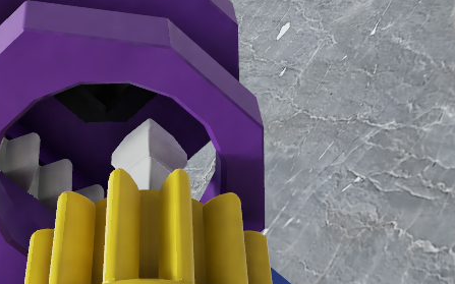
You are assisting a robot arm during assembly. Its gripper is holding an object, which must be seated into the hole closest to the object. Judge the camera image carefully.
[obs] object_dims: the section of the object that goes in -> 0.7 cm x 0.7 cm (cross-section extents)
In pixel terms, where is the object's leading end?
(149, 136)

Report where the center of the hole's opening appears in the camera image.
(104, 76)

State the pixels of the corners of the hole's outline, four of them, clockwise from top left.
(67, 76), (104, 43), (141, 76), (104, 108)

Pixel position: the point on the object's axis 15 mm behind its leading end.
(149, 214)

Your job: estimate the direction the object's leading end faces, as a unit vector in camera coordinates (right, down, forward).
[0.00, -0.51, 0.86]

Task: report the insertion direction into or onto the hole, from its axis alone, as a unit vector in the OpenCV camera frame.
[-0.05, -0.43, 0.90]

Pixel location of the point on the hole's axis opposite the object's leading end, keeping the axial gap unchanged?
(106, 150)

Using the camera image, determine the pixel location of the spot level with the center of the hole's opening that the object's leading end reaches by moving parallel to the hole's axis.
(143, 63)

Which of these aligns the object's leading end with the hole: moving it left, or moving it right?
Left

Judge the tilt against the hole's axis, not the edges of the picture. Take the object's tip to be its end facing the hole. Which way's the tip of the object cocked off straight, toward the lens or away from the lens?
Toward

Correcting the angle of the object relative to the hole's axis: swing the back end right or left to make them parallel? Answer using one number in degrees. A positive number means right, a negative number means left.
3

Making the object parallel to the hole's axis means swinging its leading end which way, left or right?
Left

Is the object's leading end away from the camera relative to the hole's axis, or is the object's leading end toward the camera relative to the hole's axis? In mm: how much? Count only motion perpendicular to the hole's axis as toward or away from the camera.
1.7 mm toward

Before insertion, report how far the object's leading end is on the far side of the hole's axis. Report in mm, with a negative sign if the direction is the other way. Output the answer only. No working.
-1.7

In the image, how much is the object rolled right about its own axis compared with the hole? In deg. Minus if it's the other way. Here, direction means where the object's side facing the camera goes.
-1
